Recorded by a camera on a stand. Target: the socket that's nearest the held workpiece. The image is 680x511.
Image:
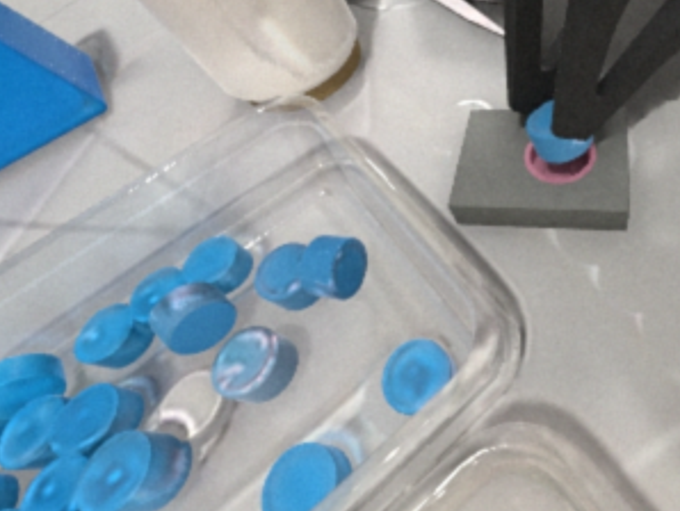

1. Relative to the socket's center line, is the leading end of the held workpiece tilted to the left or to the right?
right
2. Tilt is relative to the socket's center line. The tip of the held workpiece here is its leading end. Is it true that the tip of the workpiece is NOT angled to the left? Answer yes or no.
yes
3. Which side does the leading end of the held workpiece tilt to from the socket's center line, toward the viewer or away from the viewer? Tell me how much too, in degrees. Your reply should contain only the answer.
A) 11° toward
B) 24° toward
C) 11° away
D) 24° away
A
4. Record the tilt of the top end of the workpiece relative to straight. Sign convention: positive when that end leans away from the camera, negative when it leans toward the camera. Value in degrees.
11°
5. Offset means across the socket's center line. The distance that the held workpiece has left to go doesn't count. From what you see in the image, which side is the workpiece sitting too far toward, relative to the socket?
The right
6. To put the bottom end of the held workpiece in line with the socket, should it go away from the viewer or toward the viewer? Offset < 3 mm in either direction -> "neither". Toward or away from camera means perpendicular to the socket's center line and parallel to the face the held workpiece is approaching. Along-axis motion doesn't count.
neither
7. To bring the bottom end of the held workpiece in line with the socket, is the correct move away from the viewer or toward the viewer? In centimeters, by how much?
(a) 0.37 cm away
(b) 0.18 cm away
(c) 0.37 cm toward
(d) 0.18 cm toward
d
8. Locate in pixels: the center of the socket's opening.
(559, 154)
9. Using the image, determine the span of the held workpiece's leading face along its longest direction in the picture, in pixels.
59 px
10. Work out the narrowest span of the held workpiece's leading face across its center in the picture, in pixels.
36 px
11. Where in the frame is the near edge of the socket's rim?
(561, 178)
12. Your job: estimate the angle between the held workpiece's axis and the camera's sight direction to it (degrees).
52°
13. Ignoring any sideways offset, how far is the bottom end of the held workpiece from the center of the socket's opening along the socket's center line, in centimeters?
0.29 cm
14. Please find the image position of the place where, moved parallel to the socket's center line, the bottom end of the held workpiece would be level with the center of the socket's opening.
(565, 149)
